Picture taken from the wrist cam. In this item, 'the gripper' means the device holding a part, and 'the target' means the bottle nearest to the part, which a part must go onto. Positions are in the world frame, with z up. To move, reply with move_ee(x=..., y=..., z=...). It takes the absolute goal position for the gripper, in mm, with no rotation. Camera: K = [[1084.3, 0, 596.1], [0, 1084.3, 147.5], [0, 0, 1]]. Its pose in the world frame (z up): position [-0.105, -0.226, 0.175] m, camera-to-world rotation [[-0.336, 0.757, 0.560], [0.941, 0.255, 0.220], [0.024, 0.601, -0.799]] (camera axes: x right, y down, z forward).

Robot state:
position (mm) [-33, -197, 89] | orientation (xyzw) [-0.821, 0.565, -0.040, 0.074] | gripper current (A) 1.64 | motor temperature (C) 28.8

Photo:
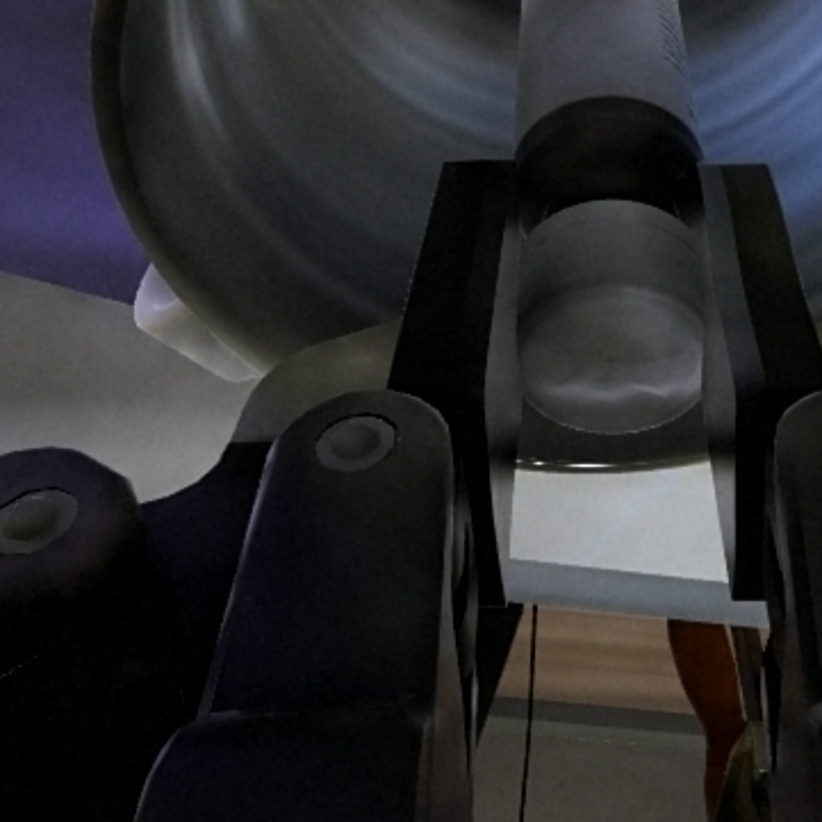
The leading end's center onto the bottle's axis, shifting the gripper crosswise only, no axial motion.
move_ee(x=-32, y=-196, z=89)
